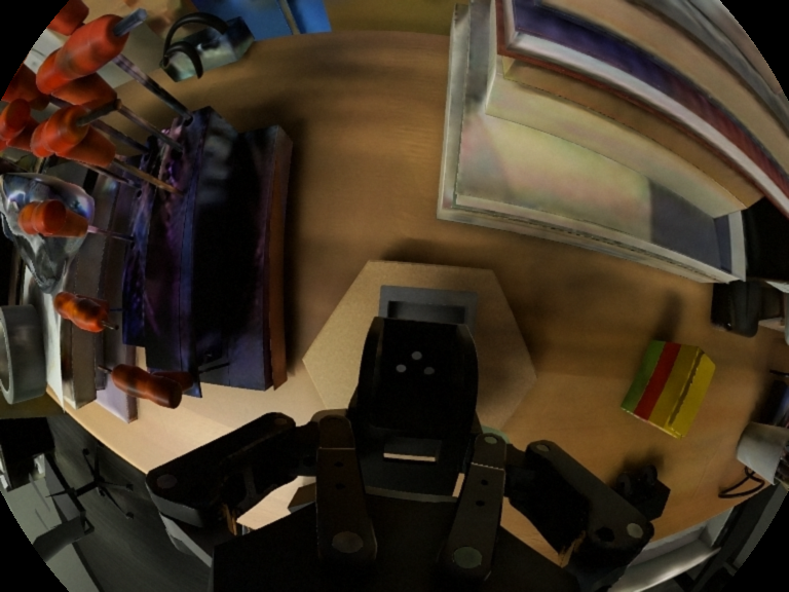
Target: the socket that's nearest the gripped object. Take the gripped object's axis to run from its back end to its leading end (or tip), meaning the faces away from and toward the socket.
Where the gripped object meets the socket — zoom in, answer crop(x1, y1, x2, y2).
crop(260, 200, 550, 490)
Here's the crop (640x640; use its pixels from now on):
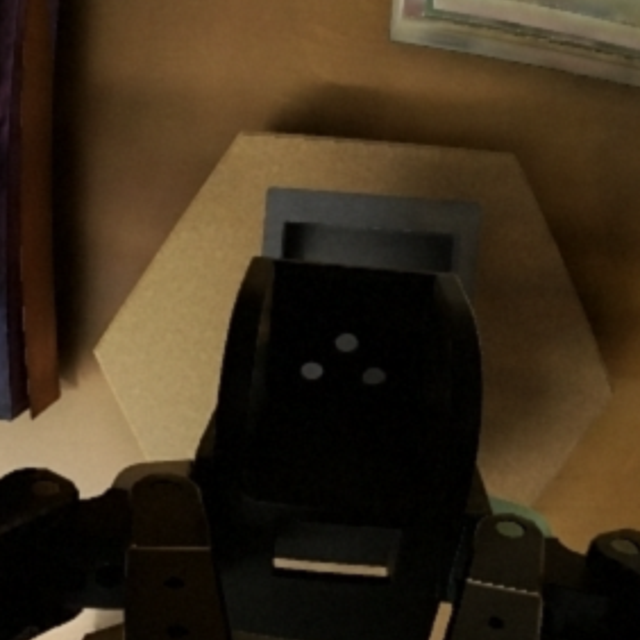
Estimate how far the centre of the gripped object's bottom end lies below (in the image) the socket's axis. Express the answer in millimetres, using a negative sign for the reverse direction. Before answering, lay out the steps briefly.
Leading end at (335, 428), socket at (358, 381)
Gap along the axis ≈ 29.1 mm
Pushed straight in, it lands at (336, 398)
Its miss has a component of 17.1 px toward the bottom of the picture
Scale that way ≈ 3.48 px/mm
Offset = 17.1 / 3.48 = 4.9 mm
=> +4.9
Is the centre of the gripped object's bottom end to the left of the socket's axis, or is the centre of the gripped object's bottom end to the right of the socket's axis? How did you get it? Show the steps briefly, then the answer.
Leading end at (335, 428), socket at (358, 381)
Gap along the axis ≈ 29.1 mm
Pushed straight in, it lands at (336, 398)
Its miss has a component of 22.4 px to the left
Scale that way ≈ 3.62 px/mm
Offset = 22.4 / 3.62 = 6.2 mm
=> left
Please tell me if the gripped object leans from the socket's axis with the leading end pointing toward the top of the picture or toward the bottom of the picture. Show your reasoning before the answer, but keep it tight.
Leading end at (335, 428)
30 mm back along its center line: (332, 503)
If it were straight, that would be at (335, 473)
The difference has a component of 32.2 px toward the bottom of the picture
At about 4.66 px/mm, that's 32.2 / 4.66 = 6.9 mm
Its back end leans asin(6.9 / 30) = 13° that way, so its leading end points toward the top of the picture
=> up
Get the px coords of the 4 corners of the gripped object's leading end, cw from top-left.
(251, 253), (457, 273), (403, 562), (234, 546)
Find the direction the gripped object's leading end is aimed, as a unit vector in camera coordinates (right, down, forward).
[0.07, -0.20, 0.98]
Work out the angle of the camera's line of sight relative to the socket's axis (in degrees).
13
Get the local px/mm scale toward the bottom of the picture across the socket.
3.5
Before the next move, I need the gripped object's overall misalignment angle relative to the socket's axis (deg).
13
